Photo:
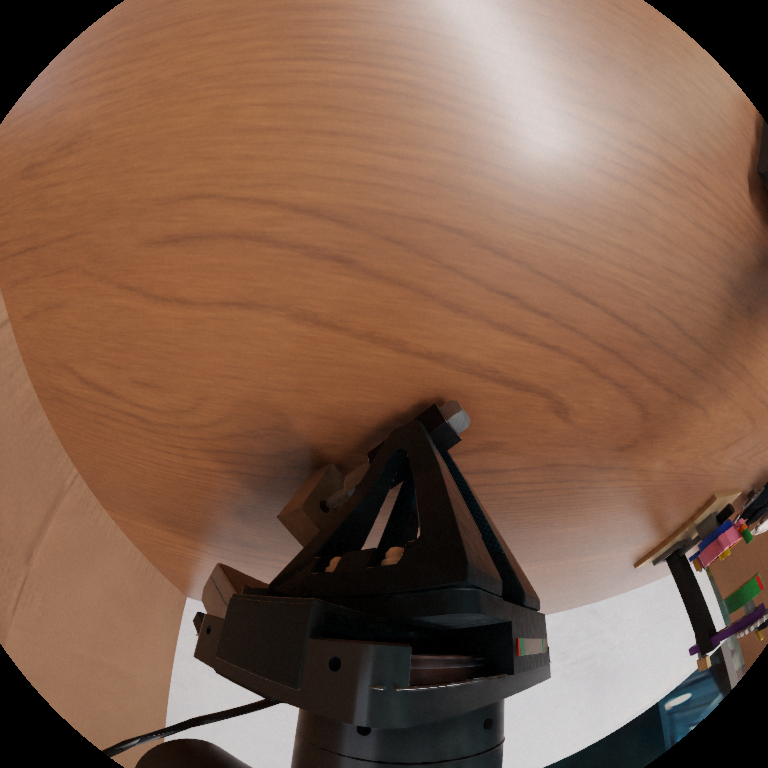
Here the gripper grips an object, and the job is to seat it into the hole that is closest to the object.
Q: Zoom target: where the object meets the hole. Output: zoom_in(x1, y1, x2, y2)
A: zoom_in(270, 450, 370, 550)
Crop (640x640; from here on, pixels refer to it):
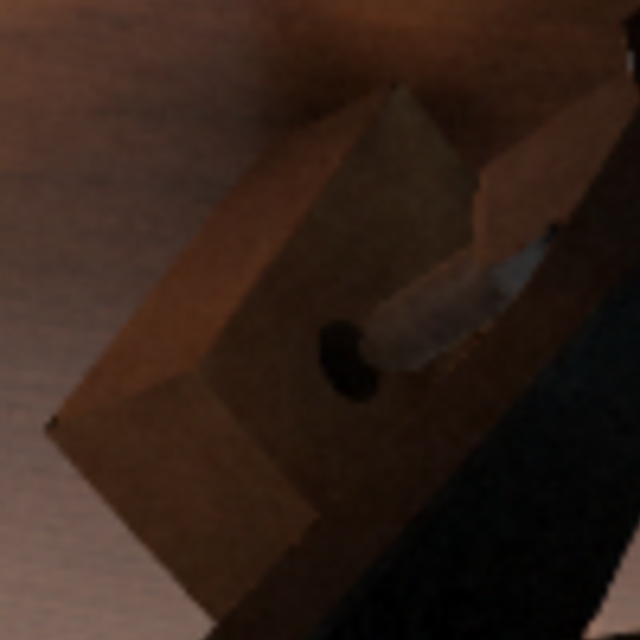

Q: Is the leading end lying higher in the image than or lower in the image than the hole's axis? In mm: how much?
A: Lower, 0.2 mm

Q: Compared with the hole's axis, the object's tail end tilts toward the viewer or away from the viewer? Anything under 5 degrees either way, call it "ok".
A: Away

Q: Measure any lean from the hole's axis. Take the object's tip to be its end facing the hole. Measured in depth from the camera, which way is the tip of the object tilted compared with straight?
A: Toward the camera

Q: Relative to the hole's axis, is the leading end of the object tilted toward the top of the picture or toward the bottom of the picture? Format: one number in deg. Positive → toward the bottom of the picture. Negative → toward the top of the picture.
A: 9

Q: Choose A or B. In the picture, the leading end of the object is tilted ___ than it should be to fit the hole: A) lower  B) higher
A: A

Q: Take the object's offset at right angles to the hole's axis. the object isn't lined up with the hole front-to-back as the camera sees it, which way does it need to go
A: back, away from the camera

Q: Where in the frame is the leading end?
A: (368, 356)

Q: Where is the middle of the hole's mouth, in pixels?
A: (349, 360)

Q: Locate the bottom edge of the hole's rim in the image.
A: (367, 401)

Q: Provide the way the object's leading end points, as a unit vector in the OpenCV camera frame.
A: [-0.77, 0.61, 0.18]

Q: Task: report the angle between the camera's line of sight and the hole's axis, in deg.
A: 50 degrees

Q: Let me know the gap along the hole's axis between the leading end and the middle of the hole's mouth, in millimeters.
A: 3.2 mm

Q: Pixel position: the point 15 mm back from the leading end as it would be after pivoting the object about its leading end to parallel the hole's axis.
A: (518, 294)

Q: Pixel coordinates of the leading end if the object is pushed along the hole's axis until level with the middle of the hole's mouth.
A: (339, 368)

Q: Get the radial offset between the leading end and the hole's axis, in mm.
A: 1.5 mm
